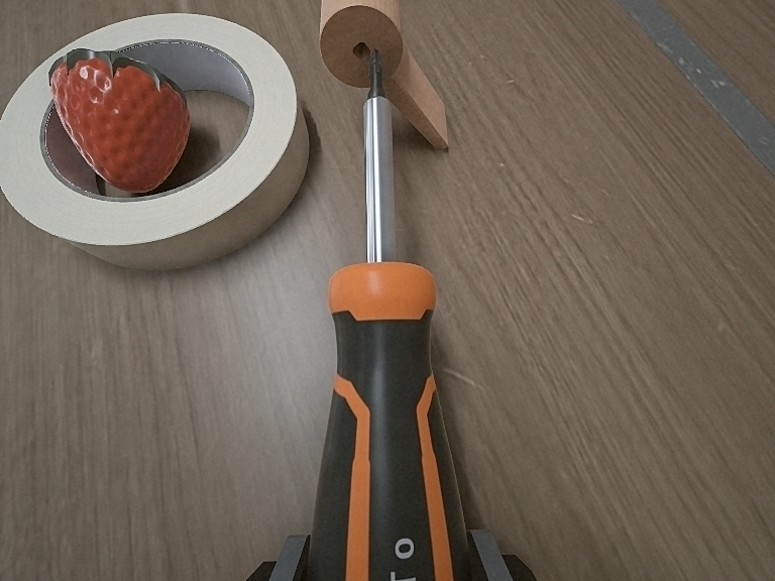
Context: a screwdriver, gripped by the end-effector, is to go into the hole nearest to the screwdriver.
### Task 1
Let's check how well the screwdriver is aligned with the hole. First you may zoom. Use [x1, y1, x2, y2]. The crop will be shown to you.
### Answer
[300, 0, 450, 150]
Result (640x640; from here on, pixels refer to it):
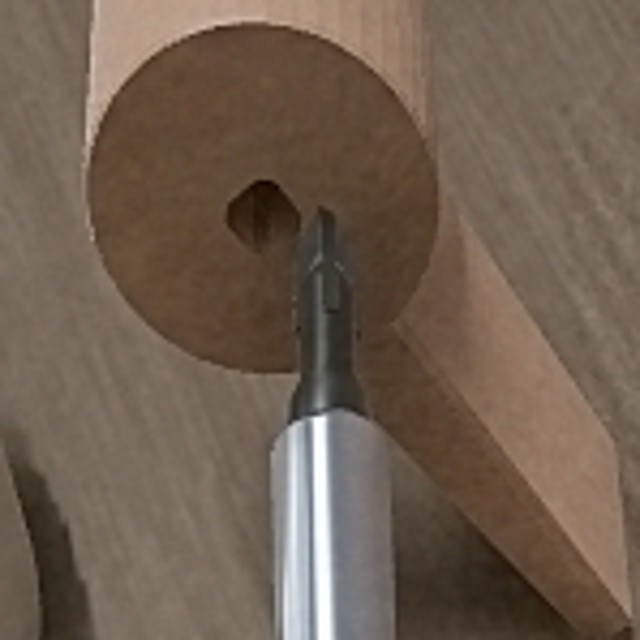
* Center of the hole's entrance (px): (263, 218)
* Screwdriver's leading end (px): (324, 214)
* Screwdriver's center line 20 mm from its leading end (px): (330, 459)
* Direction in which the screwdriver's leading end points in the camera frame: [-0.03, -0.99, 0.15]
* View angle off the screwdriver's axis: 45°
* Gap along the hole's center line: 6 mm
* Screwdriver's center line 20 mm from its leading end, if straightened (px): (327, 421)
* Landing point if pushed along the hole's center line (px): (323, 156)
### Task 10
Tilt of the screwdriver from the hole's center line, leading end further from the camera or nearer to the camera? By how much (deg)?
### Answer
10° nearer
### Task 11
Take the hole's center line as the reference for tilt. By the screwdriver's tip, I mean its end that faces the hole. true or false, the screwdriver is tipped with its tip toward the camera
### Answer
true
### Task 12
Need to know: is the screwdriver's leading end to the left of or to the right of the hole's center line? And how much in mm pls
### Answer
5 mm right
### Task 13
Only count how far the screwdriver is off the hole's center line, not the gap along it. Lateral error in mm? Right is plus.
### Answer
5 mm
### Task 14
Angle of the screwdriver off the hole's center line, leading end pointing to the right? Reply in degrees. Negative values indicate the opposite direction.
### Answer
-1
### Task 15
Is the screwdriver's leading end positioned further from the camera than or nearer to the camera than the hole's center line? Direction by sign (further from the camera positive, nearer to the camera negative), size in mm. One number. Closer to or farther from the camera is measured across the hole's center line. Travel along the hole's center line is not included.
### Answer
-5
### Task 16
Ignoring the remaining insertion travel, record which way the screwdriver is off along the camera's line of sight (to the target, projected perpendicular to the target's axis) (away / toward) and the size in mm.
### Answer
Toward, 5 mm
